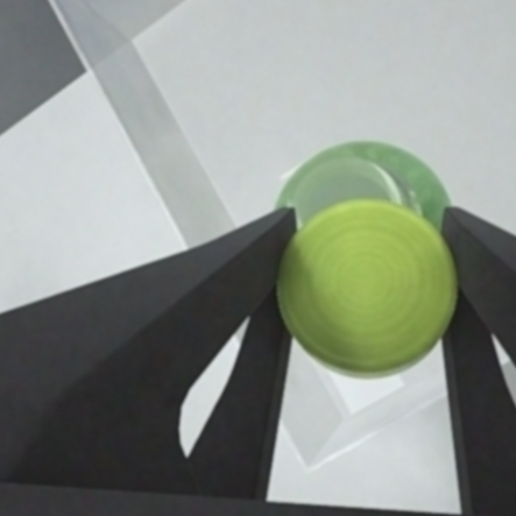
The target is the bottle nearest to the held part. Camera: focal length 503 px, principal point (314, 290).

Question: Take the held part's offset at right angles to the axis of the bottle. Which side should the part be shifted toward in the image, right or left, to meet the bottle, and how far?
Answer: Left, 9.8 mm
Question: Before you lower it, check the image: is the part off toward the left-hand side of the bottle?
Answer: No
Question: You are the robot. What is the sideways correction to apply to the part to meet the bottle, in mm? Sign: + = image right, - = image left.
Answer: -9.8 mm
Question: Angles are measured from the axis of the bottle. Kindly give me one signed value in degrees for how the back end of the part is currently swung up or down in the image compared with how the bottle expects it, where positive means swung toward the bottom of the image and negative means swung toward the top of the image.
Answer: -11°
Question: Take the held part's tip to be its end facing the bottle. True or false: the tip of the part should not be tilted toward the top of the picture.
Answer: False
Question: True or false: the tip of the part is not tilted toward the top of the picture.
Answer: True
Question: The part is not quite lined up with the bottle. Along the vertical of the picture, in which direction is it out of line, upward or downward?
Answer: Downward
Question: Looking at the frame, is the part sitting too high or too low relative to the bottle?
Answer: Too low
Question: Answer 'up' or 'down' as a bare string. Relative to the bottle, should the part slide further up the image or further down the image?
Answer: up
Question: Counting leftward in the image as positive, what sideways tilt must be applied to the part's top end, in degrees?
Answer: 5°
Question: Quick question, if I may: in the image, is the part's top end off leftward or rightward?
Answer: It is off 5° rightward.
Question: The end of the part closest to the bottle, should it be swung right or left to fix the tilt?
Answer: It should be swung right.
